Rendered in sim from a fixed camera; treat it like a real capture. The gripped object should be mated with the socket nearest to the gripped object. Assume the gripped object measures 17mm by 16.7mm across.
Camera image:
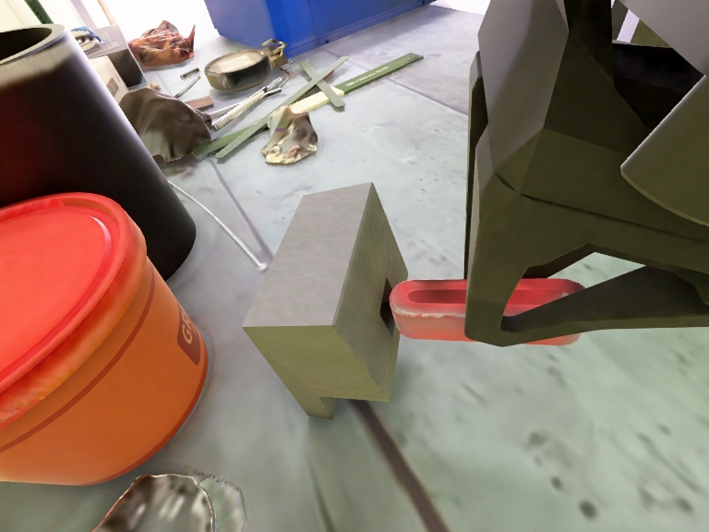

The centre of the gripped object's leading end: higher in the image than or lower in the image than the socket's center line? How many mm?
Lower, 0.4 mm

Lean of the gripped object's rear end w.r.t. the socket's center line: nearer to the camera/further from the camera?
Further

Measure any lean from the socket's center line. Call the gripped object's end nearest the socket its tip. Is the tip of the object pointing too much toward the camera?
Yes

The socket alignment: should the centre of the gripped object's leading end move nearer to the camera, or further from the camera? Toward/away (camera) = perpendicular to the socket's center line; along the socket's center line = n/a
Further

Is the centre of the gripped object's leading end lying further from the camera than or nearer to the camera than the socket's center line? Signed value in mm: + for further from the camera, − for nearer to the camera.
-4.3

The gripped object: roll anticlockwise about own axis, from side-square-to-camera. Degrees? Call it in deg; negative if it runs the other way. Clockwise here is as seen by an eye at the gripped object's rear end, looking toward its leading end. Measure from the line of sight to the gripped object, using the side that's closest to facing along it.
-33

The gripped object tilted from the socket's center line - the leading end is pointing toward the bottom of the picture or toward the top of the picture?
Up

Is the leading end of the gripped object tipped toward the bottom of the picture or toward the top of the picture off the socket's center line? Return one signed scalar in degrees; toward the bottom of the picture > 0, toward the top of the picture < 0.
-3
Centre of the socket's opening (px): (389, 307)
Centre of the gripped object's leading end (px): (392, 308)
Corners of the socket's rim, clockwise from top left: (386, 276), (398, 301), (392, 338), (379, 314)
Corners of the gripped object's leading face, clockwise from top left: (390, 285), (397, 309), (394, 329), (387, 307)
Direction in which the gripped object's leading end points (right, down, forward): [-0.95, 0.02, 0.31]
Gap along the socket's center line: 2.7 mm
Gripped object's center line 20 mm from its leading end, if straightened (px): (444, 306)
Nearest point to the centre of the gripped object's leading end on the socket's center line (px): (395, 307)
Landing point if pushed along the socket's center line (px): (386, 308)
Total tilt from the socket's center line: 7°
